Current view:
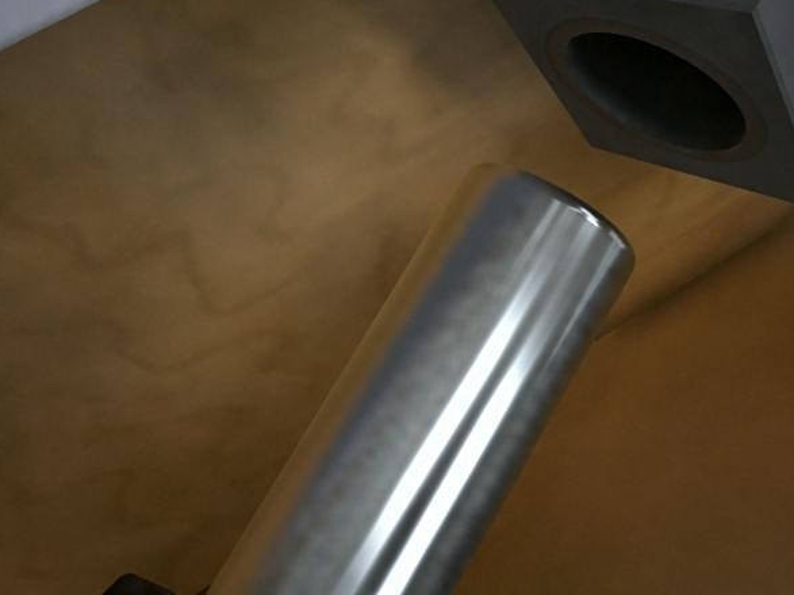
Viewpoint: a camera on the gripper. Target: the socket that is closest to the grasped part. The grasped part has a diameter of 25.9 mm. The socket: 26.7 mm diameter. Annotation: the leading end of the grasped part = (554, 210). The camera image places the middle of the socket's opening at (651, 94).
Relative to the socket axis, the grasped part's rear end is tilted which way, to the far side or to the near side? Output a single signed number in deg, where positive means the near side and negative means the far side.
-0.6
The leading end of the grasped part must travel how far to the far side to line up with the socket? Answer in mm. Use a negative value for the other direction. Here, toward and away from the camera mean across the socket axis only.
-3.6
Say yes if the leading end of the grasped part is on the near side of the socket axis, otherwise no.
No
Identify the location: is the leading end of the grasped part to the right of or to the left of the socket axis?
Left
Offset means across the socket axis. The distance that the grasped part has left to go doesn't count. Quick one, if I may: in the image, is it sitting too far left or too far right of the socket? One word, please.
left
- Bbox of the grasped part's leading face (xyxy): [472, 157, 639, 261]
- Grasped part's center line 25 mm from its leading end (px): (459, 371)
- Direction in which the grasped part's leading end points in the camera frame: [0.52, -0.83, 0.20]
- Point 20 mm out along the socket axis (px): (581, 218)
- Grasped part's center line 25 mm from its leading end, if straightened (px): (461, 371)
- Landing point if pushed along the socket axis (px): (622, 91)
